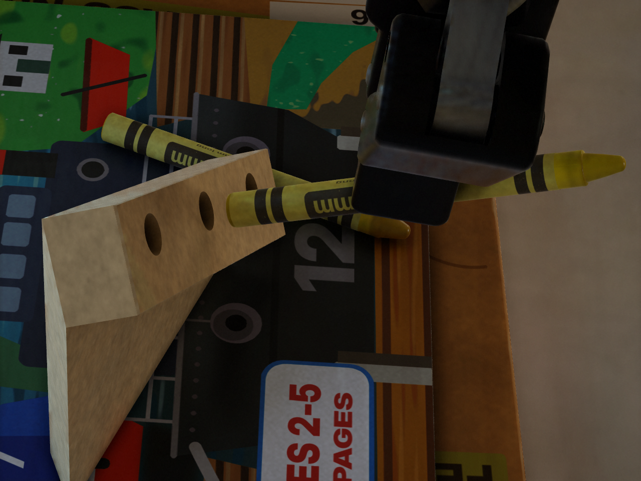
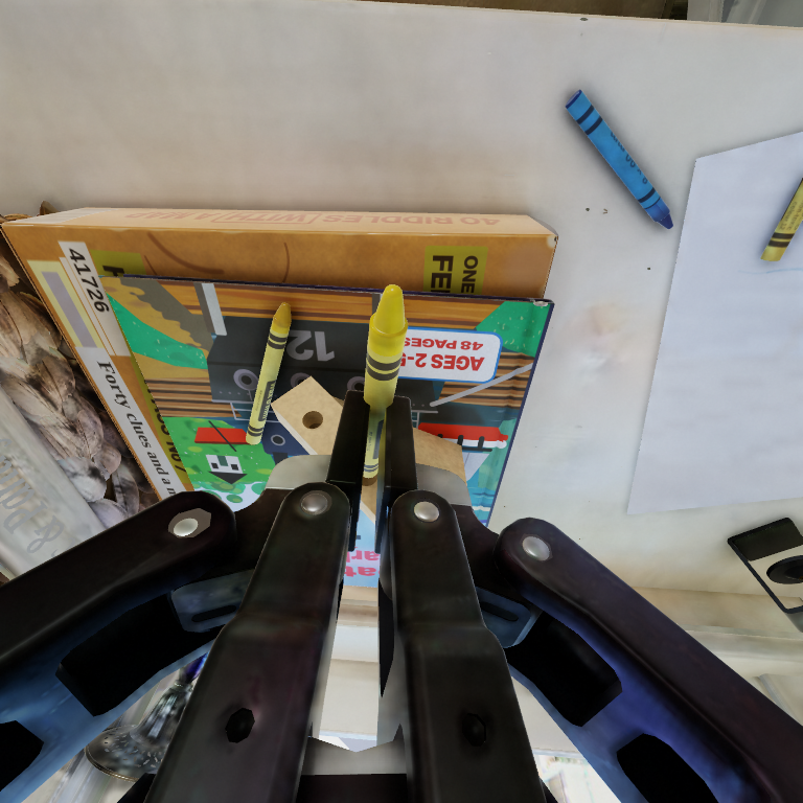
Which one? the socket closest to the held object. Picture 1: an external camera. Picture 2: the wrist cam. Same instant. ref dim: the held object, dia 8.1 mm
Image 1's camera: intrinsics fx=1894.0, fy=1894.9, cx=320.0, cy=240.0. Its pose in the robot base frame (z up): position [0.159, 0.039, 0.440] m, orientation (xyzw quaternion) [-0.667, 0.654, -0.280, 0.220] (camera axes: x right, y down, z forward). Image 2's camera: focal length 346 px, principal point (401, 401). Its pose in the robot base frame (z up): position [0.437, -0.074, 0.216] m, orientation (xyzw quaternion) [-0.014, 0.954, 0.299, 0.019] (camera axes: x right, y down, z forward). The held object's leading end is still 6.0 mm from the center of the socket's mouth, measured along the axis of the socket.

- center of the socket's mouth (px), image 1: (206, 211)
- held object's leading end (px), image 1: (231, 210)
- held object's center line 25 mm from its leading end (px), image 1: (334, 198)
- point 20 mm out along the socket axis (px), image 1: (288, 195)
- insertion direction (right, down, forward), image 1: [-0.94, 0.17, 0.28]
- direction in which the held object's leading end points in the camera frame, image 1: [-0.95, 0.11, 0.31]
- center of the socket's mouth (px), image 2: (366, 475)
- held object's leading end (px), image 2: (368, 468)
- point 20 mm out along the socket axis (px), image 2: (366, 457)
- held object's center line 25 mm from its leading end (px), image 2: (372, 442)
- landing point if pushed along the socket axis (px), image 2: (368, 473)
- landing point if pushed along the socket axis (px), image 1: (207, 215)
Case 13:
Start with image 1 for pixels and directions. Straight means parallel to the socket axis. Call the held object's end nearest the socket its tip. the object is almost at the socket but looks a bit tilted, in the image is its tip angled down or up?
its tip is angled up.
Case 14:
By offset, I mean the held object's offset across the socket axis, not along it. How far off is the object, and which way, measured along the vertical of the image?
0.9 mm toward the bottom
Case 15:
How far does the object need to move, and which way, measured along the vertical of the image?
0.9 mm toward the top
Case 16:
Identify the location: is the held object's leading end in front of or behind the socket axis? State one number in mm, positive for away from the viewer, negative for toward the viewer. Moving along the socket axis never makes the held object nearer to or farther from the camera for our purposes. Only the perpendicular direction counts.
0.1
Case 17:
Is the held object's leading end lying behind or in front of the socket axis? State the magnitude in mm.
0.1 mm behind
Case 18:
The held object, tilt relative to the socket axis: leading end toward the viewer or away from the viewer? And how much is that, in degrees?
1.7° away
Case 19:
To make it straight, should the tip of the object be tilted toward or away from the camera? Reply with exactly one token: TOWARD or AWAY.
TOWARD
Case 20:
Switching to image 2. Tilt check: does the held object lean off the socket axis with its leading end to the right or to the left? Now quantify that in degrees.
3.7° left
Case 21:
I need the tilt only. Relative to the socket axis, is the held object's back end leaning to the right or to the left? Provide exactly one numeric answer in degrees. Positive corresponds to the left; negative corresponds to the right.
-3.7
